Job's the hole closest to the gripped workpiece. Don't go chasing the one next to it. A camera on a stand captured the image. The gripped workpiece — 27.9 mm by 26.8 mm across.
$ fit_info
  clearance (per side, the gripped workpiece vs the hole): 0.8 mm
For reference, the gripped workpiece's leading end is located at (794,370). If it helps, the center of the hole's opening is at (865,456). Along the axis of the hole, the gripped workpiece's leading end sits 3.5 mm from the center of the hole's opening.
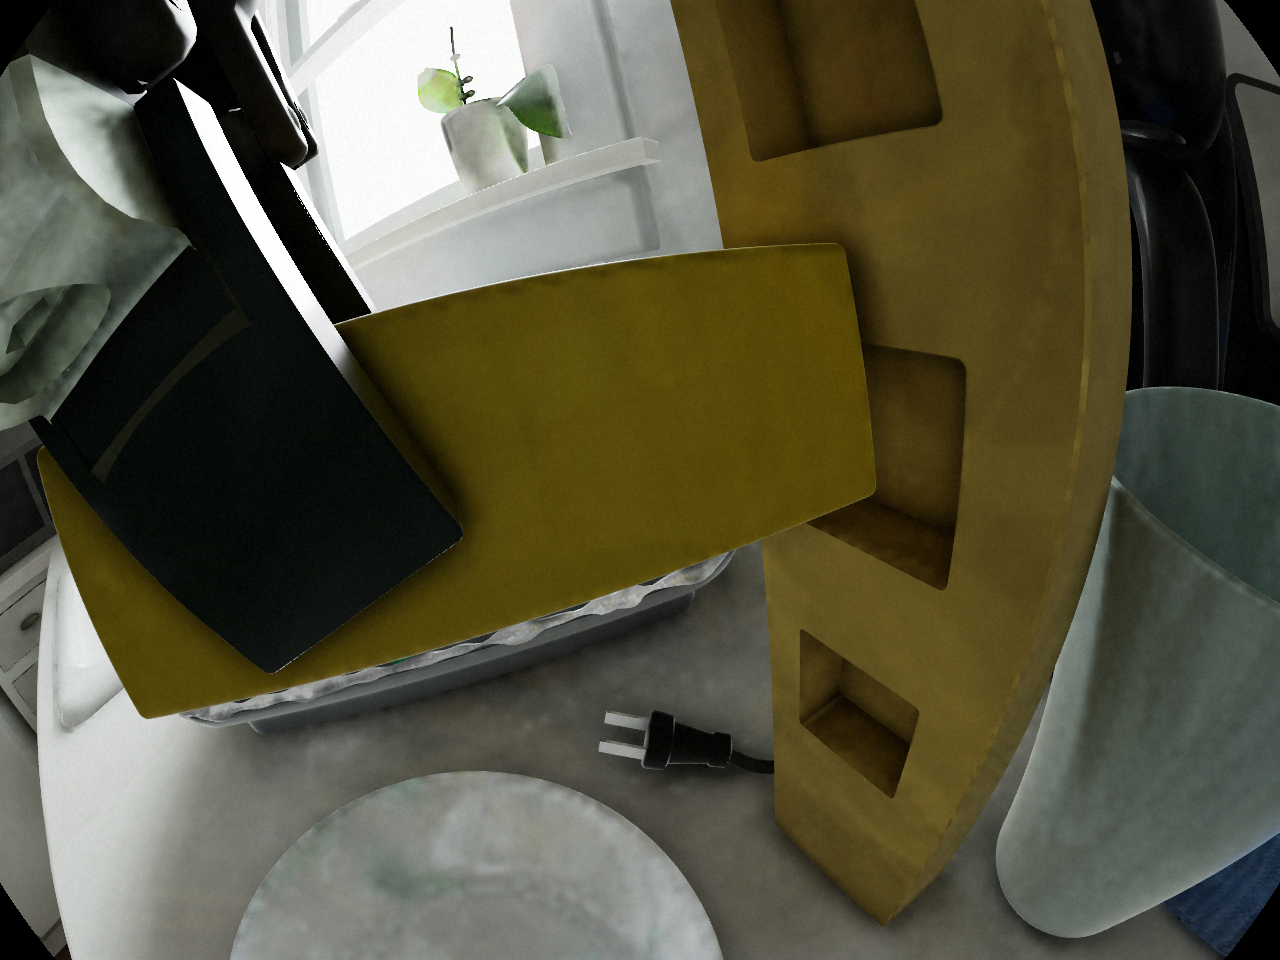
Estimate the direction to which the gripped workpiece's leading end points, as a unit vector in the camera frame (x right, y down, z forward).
[0.92, -0.27, 0.29]
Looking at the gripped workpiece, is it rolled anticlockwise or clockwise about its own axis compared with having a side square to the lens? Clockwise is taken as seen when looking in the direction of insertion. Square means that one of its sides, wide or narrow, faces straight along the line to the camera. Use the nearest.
clockwise
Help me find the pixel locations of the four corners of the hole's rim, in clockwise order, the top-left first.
(779,332), (966,359), (945,593), (795,518)
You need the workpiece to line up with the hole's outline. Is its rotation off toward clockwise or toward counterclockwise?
It's off toward counterclockwise.
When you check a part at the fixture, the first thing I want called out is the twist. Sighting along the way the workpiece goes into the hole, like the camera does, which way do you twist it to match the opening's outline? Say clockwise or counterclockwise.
clockwise
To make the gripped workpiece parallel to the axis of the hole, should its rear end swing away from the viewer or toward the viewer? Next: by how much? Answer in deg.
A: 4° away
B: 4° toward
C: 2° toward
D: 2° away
B
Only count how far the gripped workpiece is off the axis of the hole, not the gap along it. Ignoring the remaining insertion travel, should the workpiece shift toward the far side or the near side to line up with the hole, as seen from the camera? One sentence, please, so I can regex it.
It should shift toward the near side.
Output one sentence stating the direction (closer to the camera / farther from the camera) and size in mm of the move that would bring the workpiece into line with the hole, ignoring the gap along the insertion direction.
Move it 2.1 mm closer to the camera.
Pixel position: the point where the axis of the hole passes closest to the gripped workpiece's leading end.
(848,465)
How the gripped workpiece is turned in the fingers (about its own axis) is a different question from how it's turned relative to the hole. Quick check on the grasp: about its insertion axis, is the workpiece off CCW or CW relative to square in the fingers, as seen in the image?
CCW
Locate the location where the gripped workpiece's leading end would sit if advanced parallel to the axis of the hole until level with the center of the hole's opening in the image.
(813,364)
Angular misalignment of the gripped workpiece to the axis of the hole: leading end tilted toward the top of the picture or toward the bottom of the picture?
down
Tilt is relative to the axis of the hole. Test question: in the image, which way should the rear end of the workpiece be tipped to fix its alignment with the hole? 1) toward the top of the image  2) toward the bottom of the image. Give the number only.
2
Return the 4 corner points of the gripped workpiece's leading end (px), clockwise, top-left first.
(723,279), (847,240), (880,495), (754,461)
